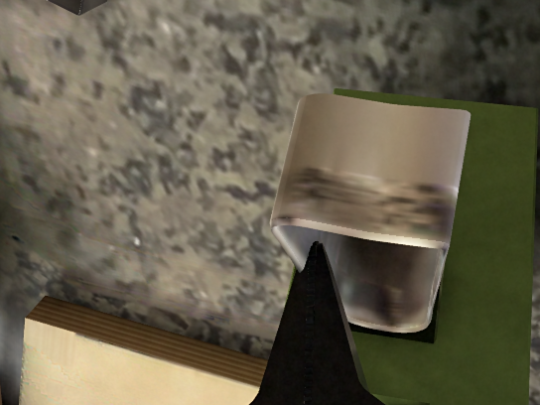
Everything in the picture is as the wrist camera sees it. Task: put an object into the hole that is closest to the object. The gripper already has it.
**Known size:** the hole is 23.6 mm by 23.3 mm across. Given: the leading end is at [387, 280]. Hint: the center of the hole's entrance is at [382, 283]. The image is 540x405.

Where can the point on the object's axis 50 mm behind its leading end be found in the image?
[367, 182]
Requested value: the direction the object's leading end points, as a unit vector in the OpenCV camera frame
[0.19, 0.38, 0.91]
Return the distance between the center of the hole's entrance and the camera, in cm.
17.7 cm
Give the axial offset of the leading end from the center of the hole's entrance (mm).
7.1 mm
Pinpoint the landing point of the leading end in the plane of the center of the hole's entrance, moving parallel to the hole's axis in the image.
[386, 299]
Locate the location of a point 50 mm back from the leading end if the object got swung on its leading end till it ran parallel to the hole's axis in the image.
[399, 101]
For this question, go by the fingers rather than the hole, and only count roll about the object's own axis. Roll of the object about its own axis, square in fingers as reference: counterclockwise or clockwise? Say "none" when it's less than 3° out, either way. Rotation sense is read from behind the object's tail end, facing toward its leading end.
clockwise
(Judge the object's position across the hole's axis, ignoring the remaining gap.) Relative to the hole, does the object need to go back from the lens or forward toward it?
Back from the lens, 3.6 mm.
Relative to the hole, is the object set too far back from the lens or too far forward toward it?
Too far forward toward the lens, 3.6 mm.
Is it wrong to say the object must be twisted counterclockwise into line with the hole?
No
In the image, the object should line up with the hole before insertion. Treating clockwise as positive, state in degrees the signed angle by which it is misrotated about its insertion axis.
+3°
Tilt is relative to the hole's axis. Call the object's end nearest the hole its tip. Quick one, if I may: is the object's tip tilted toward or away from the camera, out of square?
Away
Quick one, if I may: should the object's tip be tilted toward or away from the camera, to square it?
Toward
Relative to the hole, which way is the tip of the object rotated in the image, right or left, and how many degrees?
Right, 4 degrees
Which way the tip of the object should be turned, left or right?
It should be turned to the left.
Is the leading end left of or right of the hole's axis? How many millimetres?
right, 1.0 mm
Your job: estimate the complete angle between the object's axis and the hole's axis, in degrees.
17°
